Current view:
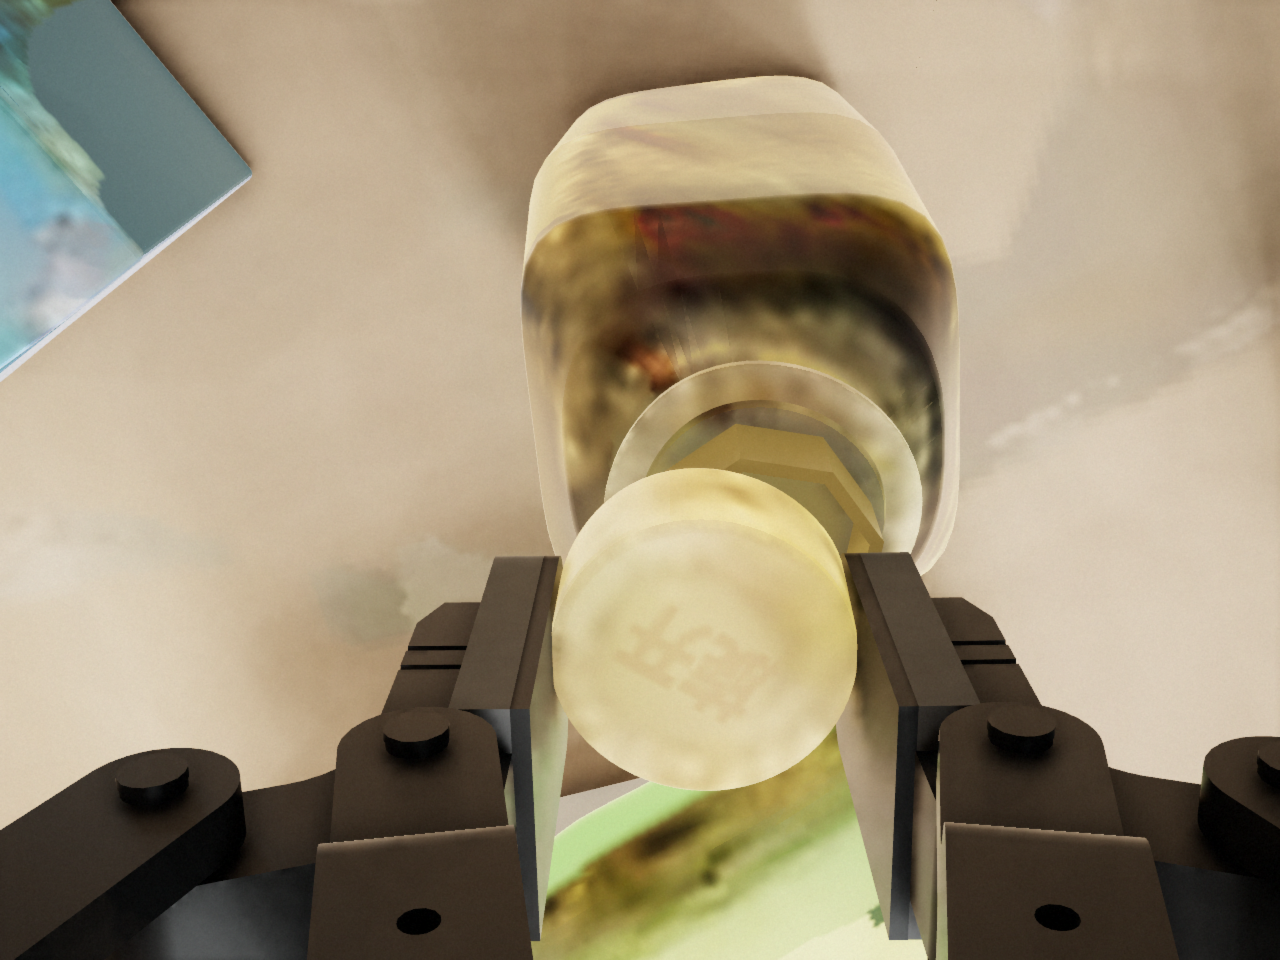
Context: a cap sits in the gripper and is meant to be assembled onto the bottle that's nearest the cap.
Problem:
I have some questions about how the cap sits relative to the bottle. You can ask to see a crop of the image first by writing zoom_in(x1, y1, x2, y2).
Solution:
zoom_in(350, 300, 1010, 960)
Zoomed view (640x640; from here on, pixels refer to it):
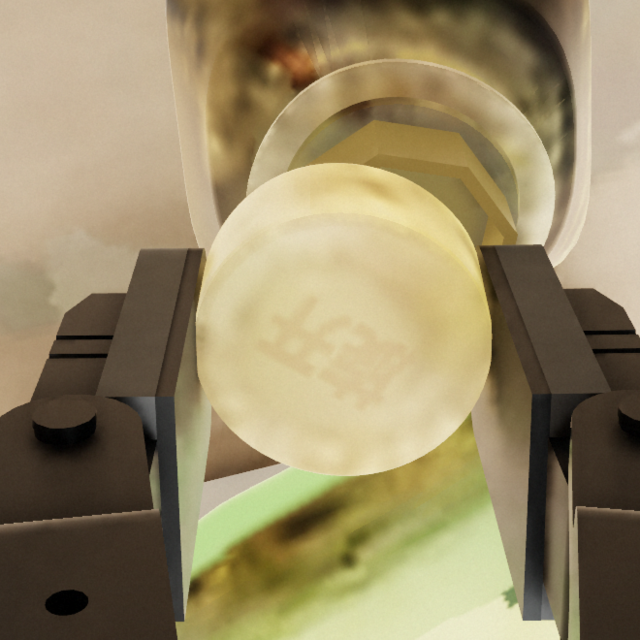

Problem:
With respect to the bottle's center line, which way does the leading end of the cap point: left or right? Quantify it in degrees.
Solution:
Left, 2 degrees

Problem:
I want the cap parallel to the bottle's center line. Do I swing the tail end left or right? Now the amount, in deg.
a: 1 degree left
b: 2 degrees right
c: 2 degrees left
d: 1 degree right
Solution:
c
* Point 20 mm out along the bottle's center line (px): [417, 349]
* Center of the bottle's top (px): [403, 259]
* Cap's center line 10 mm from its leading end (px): [346, 328]

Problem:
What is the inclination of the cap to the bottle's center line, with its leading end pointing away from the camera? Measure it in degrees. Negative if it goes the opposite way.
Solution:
+4

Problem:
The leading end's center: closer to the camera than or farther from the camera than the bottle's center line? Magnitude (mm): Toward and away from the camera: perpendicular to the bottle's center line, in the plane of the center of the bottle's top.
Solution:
Farther, 1.9 mm

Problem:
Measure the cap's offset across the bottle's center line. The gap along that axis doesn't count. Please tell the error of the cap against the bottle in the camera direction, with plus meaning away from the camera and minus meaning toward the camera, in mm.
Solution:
+1.9 mm
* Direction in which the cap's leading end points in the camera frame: [-0.01, -0.31, 0.95]
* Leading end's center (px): [341, 290]
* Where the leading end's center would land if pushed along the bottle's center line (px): [340, 281]
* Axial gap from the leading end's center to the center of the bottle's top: 2.1 mm

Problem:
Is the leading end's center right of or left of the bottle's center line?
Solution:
Left
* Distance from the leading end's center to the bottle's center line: 7.3 mm
